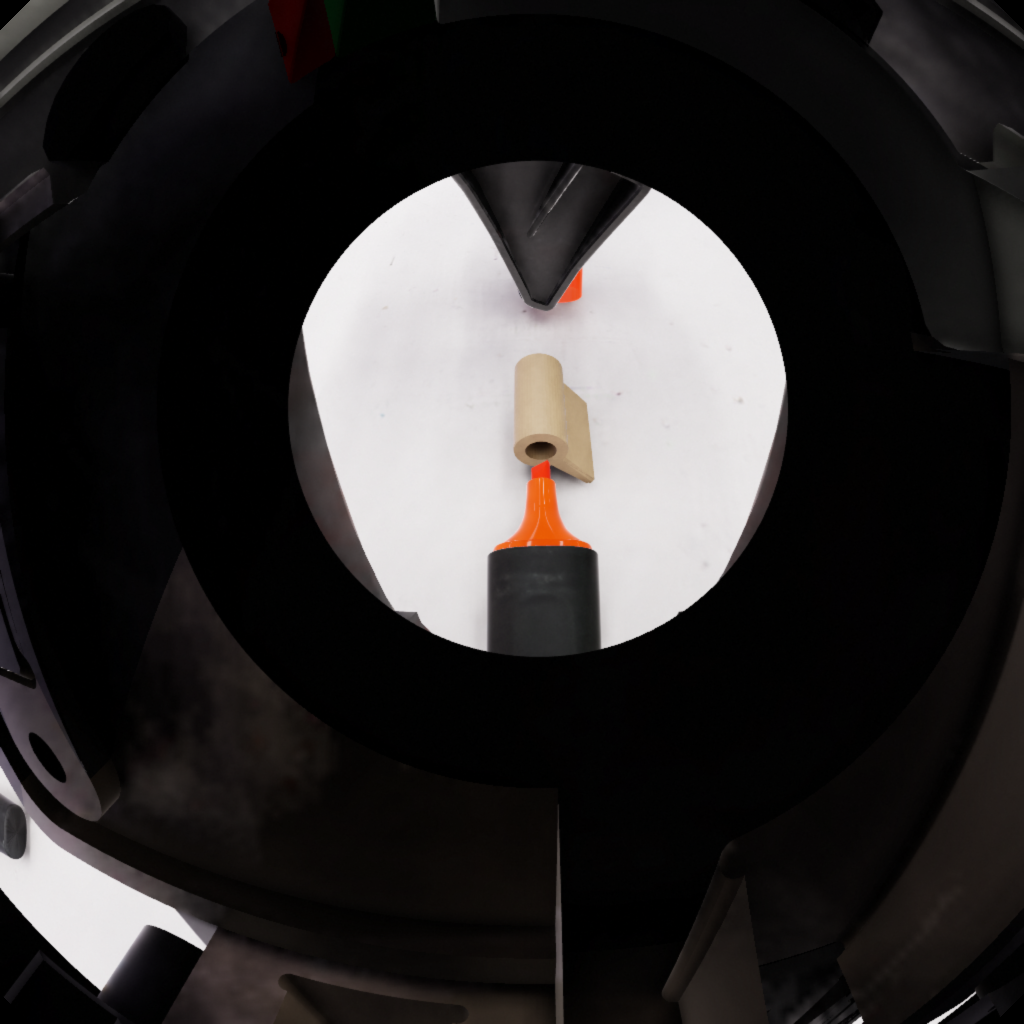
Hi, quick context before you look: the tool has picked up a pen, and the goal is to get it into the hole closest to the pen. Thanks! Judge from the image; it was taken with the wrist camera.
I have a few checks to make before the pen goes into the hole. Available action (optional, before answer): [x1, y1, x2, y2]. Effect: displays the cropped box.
[480, 410, 690, 620]
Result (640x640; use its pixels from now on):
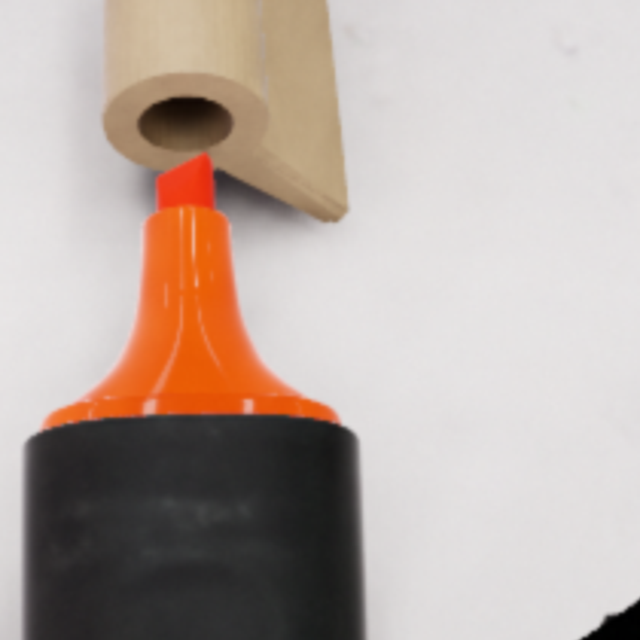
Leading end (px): (187, 159)
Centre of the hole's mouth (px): (185, 124)
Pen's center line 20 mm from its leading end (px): (192, 363)
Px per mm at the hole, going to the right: 10.3
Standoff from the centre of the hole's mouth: 9.0 mm
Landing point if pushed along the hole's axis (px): (185, 83)
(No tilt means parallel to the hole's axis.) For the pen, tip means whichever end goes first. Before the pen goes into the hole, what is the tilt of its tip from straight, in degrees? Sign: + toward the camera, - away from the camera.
+5.5°
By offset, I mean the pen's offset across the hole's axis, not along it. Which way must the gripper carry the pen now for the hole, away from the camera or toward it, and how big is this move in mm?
Away from the camera, 6.4 mm.
